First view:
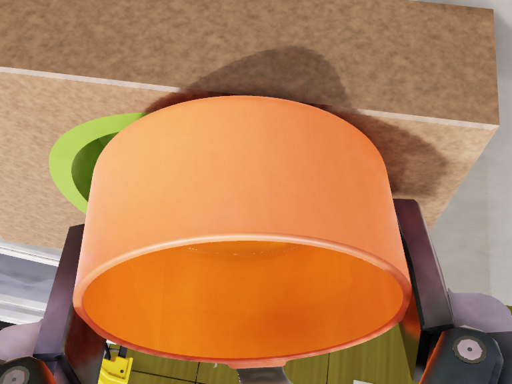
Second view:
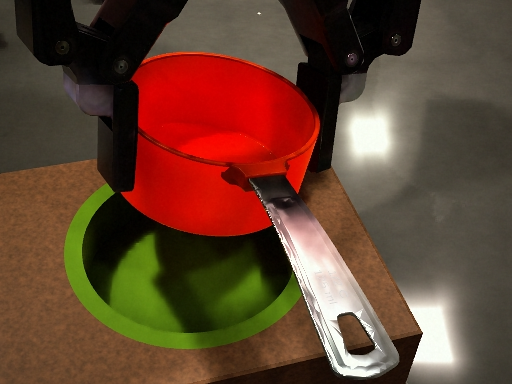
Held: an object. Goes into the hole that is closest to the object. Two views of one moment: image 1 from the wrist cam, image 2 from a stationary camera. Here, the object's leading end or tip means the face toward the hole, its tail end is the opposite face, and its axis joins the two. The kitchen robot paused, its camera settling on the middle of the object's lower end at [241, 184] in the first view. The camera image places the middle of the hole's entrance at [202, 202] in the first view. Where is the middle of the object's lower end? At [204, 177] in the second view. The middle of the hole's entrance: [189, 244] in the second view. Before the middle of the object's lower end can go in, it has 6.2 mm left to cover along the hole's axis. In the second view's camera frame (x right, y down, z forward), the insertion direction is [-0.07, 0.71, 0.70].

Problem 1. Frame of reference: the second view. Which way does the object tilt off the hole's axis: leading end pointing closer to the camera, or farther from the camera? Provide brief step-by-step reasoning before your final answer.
If it were straight, the object would be seen about 47° from end-on
It's seen about 54° from end-on
Its tail end leans 54 - 47 = 7° farther from the camera, so its leading end points closer to the camera
=> Closer

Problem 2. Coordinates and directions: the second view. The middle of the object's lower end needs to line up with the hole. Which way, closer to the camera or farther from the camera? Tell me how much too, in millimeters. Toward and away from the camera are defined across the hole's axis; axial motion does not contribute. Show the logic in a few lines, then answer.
The second view: leading end at [204, 177], hole at [189, 244]
The first view: leading end at [241, 184], hole at [202, 202]
Let g be the gap along the axis, d the offset away from the second view's camera, and s the offset to the right in the second view
s ≈ 5.1 mm
In the second view it looks 25.3 mm out along the axis: 0.67 g + 0.74 d - 0.01 s = 25.3
In the first view it looks -6.2 mm out along the axis: 0.9 g - 0.42 d + 0.05 s = -6.2
Solving: g = 6.2 mm, d = 28.6 mm
=> 28.6 mm closer

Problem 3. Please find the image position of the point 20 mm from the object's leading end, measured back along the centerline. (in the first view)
[242, 257]

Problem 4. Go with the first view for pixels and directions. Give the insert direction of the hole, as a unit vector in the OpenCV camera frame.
[0.13, -0.88, 0.45]

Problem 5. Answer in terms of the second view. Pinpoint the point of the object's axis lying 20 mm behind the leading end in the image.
[213, 134]

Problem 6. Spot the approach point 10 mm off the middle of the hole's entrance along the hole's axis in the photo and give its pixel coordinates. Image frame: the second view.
[189, 225]

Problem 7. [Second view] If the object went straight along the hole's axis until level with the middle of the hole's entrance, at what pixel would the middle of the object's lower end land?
[204, 189]

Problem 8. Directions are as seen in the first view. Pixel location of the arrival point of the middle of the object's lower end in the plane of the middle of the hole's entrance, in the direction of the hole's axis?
[245, 162]

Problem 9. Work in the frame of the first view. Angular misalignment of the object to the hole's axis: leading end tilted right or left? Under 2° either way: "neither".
Left

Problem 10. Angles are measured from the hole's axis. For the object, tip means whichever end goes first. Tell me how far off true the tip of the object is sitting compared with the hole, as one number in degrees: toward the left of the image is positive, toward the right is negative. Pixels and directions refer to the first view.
8°

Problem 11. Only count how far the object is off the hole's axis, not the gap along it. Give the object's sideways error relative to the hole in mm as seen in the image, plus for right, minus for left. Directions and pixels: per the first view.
+9.3 mm

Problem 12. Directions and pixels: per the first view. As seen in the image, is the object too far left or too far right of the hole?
Too far right
